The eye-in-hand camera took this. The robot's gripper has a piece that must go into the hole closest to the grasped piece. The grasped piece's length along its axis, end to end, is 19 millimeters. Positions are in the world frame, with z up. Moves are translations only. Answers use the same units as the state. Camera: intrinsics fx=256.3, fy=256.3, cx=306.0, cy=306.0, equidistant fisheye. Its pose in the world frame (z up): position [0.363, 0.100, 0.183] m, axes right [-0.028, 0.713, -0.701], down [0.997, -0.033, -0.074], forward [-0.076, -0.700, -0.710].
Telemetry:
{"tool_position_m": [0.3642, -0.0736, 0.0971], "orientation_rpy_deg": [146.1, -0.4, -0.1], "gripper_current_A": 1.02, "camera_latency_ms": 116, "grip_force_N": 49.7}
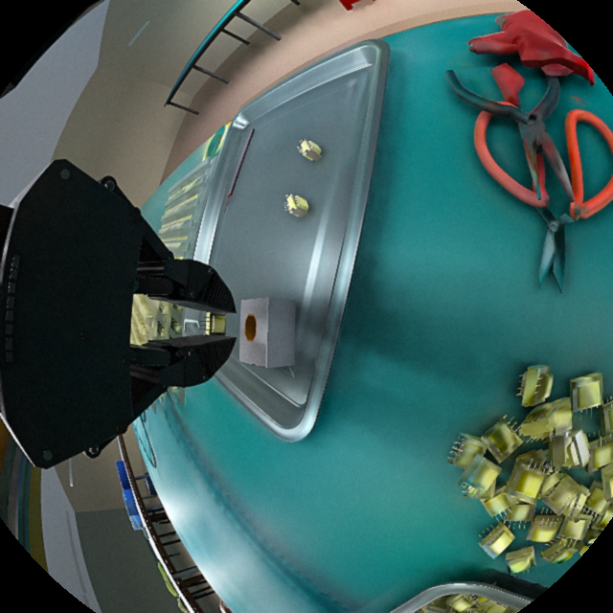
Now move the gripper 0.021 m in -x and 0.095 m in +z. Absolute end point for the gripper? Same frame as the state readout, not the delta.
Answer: [0.3432, -0.0736, 0.1921]
